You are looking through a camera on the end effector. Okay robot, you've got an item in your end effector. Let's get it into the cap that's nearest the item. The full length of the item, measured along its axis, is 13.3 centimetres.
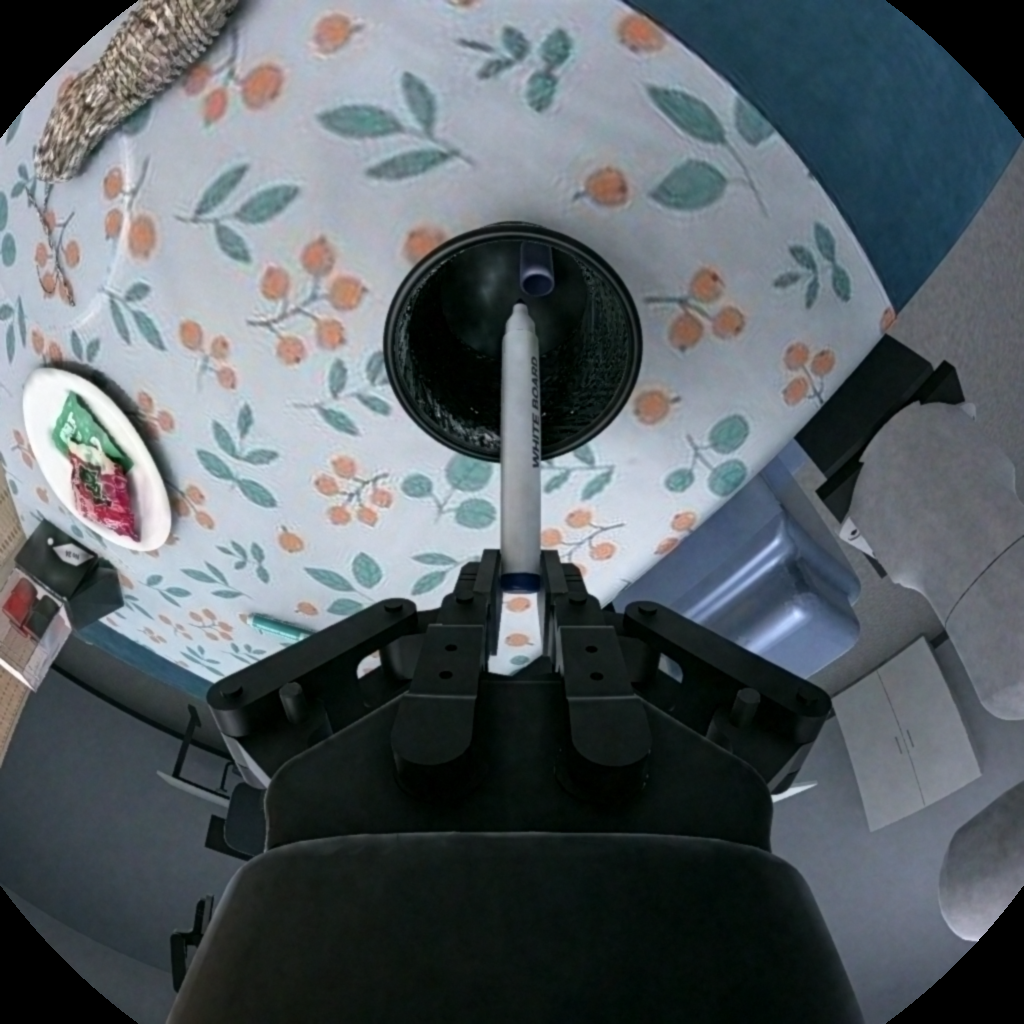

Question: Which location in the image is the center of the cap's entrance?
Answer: [537, 285]
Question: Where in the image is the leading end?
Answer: [520, 299]
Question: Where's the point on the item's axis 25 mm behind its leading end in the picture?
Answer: [520, 338]
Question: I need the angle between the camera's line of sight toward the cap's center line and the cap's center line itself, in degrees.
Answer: 43.6
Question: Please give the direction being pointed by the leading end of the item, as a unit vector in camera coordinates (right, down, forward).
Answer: [0.01, -0.95, 0.31]
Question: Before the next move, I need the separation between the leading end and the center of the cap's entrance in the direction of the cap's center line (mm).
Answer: 6.0
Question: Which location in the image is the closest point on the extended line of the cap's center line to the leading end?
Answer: [537, 293]
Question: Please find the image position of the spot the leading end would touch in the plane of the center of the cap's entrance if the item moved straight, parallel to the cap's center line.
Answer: [520, 290]
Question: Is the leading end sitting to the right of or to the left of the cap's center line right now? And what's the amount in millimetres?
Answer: 8.2 mm left
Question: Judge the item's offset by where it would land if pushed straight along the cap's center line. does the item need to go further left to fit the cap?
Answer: no
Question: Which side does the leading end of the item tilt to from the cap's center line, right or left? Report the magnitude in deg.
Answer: 0.1° left
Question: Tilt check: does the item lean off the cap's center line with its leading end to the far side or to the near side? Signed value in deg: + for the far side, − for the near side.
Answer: 1.0
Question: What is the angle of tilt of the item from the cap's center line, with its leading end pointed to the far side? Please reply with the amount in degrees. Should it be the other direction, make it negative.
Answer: 1.0
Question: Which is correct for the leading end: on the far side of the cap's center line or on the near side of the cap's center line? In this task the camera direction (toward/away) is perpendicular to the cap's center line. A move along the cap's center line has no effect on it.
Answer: Far side
